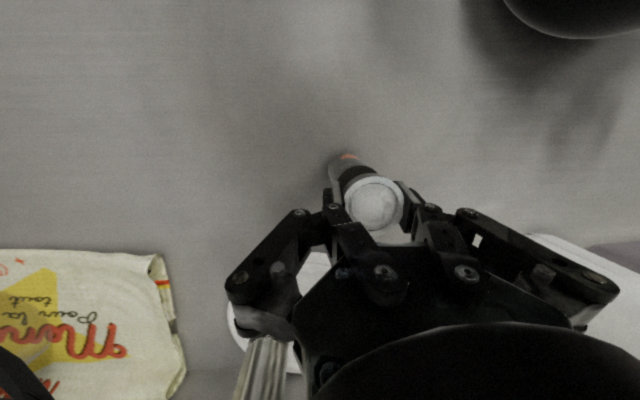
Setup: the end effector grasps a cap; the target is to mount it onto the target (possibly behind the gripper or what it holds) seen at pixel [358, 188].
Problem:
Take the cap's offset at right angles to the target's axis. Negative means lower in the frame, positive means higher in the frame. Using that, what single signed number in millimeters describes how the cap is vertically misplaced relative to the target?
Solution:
+1 mm
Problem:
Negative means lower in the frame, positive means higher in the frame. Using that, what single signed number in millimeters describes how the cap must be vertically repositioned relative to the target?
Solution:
-1 mm
